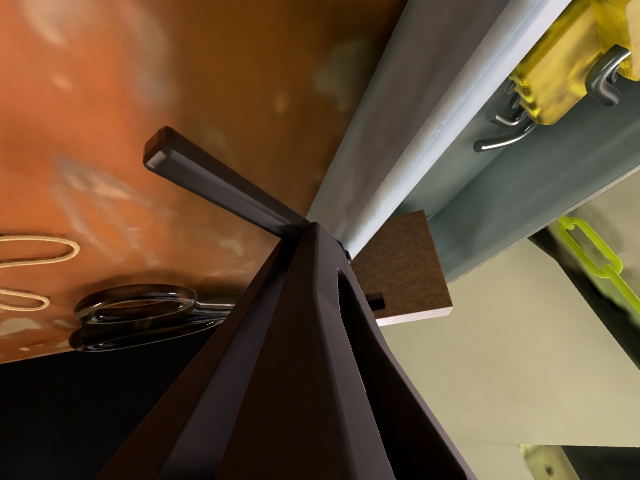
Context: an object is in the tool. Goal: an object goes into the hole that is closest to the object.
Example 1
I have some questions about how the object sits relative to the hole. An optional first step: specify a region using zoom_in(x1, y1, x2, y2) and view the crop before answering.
zoom_in(220, 140, 390, 310)
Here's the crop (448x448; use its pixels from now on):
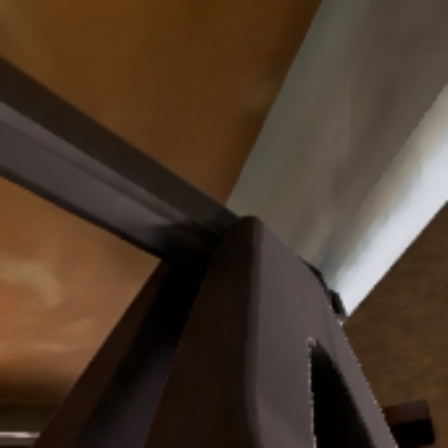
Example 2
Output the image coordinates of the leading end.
[307, 314]
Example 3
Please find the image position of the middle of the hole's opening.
[401, 426]
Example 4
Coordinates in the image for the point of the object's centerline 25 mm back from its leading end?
[199, 253]
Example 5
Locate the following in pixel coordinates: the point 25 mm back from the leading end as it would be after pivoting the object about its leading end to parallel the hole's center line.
[241, 244]
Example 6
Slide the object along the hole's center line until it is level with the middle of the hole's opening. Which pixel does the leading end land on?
[395, 405]
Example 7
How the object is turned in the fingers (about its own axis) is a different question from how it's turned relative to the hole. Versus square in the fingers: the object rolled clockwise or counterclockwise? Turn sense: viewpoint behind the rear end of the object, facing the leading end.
Counterclockwise
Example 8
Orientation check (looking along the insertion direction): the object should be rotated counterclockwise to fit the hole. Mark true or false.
False
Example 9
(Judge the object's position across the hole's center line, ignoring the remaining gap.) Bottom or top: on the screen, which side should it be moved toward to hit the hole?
bottom
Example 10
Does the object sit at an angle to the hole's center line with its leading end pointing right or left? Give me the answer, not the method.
Right
